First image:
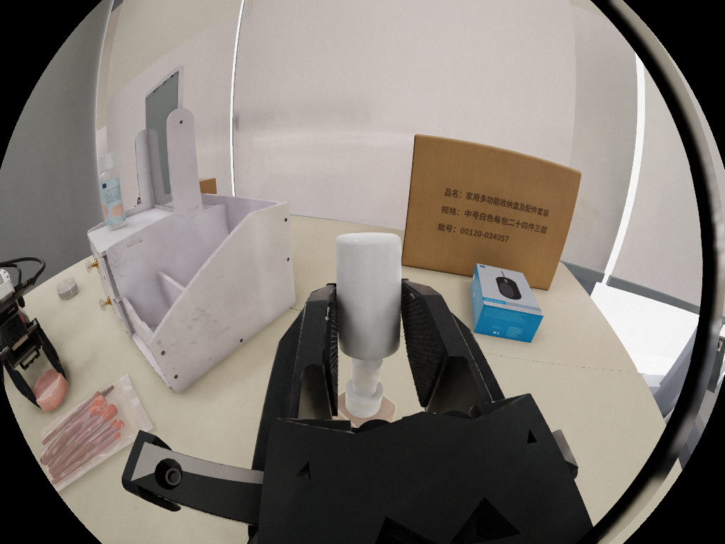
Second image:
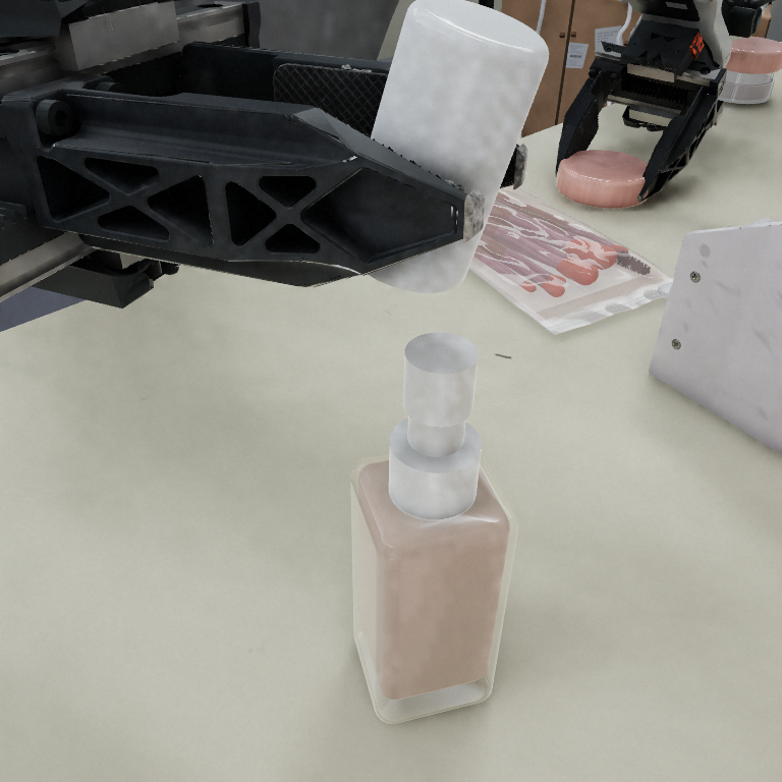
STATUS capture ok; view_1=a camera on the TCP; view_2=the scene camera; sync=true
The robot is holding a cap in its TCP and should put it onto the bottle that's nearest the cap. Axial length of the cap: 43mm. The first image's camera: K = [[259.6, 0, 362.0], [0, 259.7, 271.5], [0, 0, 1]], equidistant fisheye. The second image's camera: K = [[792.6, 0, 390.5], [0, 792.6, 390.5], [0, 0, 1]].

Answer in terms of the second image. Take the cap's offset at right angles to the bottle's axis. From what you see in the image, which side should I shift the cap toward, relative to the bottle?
The right

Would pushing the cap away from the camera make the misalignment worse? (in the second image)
Yes

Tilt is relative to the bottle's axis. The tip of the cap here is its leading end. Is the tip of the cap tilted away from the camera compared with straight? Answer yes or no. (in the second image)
yes

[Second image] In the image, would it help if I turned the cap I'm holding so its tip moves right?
Yes
